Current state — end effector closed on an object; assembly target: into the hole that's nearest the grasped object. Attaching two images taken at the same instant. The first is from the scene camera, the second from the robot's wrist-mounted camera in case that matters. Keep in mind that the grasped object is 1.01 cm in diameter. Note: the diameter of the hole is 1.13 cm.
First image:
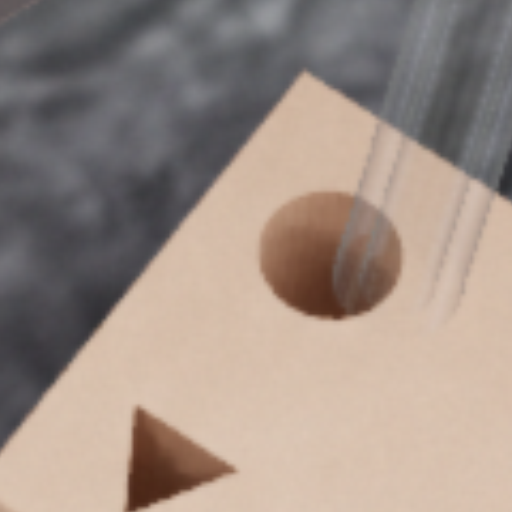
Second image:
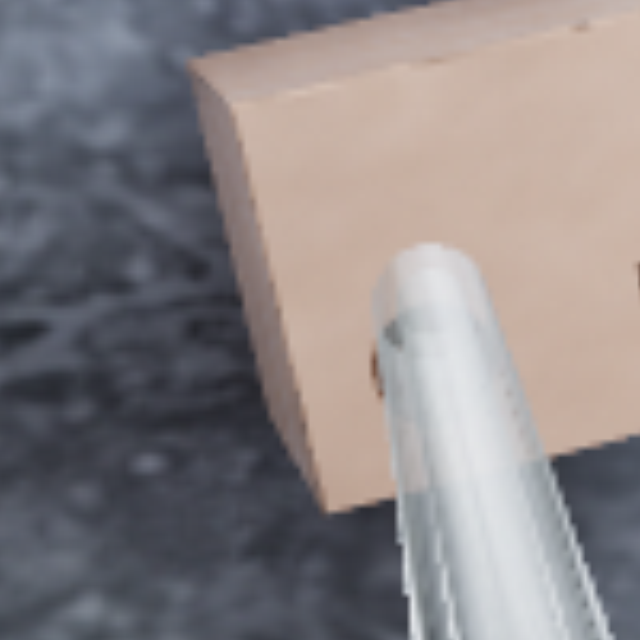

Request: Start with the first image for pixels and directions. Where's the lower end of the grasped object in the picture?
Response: (396, 284)
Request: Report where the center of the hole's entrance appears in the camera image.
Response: (330, 255)
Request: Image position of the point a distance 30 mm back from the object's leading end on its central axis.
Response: (464, 68)
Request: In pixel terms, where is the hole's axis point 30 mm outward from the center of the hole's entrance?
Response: (360, 70)
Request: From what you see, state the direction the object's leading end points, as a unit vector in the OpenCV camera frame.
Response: [-0.15, 0.54, 0.83]
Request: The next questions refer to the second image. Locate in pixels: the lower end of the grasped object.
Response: (430, 302)
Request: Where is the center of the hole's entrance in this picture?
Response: (434, 364)
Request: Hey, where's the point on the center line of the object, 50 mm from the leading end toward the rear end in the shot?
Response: (462, 438)
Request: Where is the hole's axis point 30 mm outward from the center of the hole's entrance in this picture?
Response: (503, 441)
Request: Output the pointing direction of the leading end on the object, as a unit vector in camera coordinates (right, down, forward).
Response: [-0.07, -0.22, 0.97]
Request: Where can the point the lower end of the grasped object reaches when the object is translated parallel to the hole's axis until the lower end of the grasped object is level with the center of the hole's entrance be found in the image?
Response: (424, 296)
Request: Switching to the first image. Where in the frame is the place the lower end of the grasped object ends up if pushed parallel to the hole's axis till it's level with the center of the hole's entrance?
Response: (393, 301)
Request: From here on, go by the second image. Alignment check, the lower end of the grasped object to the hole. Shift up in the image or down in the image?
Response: down
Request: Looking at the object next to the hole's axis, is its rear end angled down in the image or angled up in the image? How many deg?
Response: 0°
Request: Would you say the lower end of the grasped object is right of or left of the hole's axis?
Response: left
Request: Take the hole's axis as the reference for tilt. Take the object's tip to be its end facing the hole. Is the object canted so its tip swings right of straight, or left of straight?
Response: Right
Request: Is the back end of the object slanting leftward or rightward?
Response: It slants leftward.
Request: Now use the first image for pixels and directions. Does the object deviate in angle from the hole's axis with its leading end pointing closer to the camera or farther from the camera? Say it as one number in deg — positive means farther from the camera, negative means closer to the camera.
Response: -6
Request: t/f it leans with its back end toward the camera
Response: false
